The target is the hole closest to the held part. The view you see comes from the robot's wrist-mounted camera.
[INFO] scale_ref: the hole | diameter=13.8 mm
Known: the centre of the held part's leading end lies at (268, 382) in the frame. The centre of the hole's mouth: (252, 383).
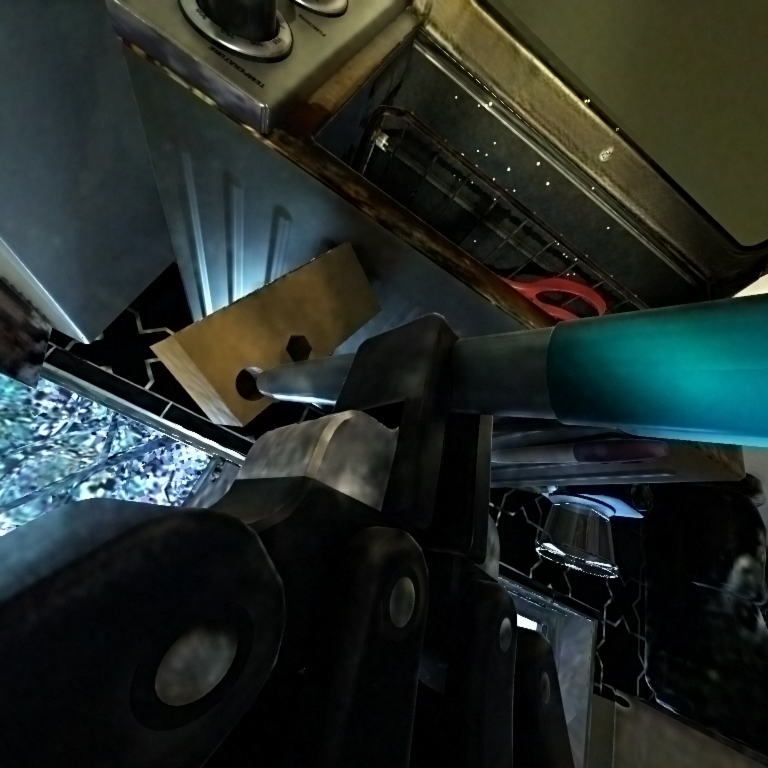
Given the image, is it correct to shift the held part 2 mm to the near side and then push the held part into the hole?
Not yet. That move goes the wrong way. Swing the held part's back end 2 degrees to the far side, pivoting on its leading end. Shift the held part 2 mm to the far side. Then guide it straight in.
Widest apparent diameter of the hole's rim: 35 px
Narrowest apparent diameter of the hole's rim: 33 px
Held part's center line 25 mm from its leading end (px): (305, 381)
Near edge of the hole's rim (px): (235, 385)
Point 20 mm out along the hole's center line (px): (278, 381)
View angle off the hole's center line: 25 degrees
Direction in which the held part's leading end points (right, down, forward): [-0.71, 0.01, 0.70]
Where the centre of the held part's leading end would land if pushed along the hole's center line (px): (249, 384)
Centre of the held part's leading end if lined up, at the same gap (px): (272, 382)
